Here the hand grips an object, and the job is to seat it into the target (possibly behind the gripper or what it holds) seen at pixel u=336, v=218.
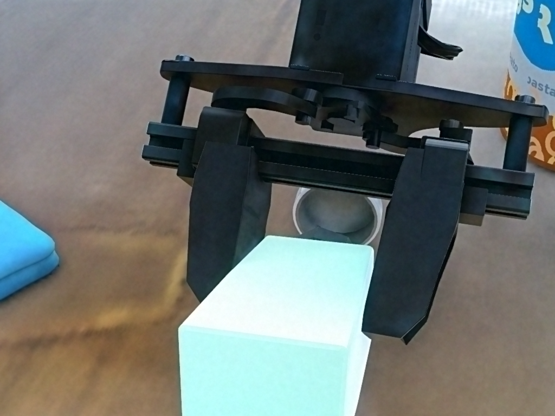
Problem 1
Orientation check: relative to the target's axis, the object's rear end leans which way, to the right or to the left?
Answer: left
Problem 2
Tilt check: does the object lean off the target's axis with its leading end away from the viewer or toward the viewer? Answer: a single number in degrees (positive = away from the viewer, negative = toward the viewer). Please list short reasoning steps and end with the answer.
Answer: Leading end at (323, 263)
50 mm back along its center line: (276, 357)
If it were straight, that would be at (294, 393)
The difference has a component of 27.0 px toward the viewer
At about 3.05 px/mm, that's 27.0 / 3.05 = 8.9 mm
Its rear end leans asin(8.9 / 50) = 10° that way, so its leading end points away from the viewer
=> 10
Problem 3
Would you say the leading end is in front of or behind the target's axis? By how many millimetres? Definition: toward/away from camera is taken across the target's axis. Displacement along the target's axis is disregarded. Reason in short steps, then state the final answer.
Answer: Leading end at (323, 263), target at (336, 218)
Gap along the axis ≈ 28.1 mm
Pushed straight in, it lands at (336, 207)
Its miss has a component of 10.2 px toward the viewer
Scale that way ≈ 2.66 px/mm
Offset = 10.2 / 2.66 = 3.8 mm
=> 3.8 mm in front
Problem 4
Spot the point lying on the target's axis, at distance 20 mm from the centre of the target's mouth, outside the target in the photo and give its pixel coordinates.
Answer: (327, 257)
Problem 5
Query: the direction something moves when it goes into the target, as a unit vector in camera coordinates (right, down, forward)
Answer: [0.18, -0.56, 0.81]
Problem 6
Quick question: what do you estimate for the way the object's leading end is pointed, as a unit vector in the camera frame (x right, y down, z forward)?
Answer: [0.26, -0.38, 0.89]
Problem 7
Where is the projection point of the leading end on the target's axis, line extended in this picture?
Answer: (323, 274)
